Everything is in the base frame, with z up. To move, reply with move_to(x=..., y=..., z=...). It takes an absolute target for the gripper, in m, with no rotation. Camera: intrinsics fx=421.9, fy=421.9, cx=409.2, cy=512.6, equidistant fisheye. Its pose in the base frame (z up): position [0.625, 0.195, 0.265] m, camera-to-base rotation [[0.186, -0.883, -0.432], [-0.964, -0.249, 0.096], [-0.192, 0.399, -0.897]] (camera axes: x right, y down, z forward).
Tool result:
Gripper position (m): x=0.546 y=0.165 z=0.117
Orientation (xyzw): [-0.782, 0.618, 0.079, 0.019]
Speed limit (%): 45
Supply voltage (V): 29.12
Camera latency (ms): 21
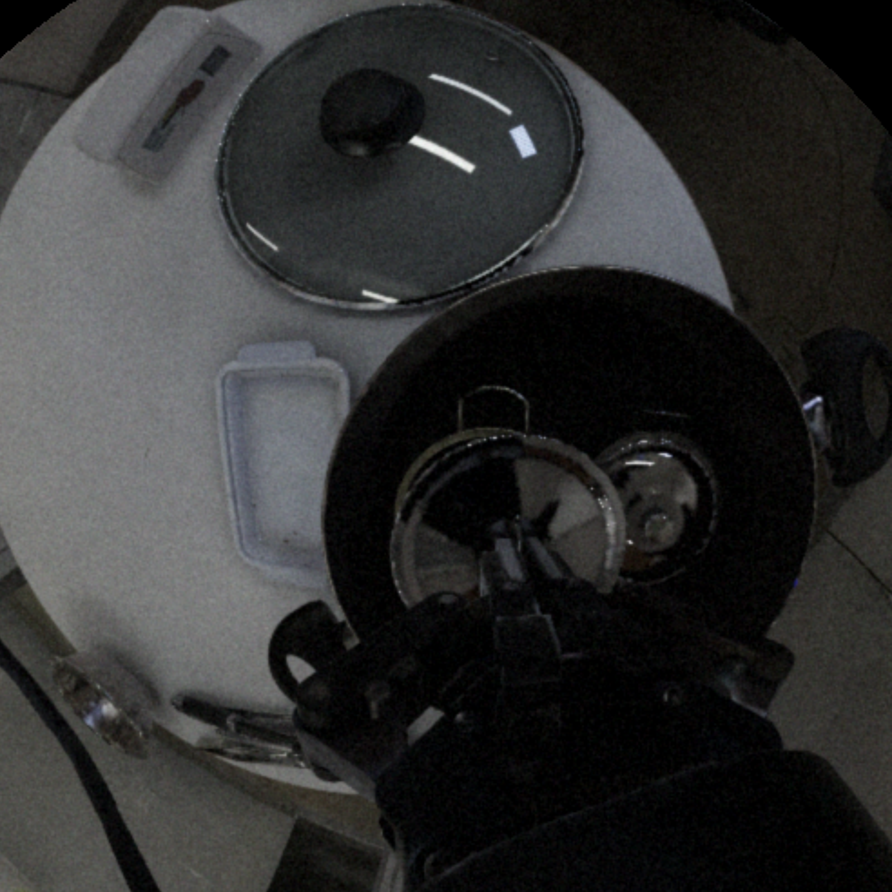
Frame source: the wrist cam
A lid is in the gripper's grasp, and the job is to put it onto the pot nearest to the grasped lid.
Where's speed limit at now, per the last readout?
45%

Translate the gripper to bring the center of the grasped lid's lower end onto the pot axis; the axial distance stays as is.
move_to(x=0.538, y=0.174, z=0.117)
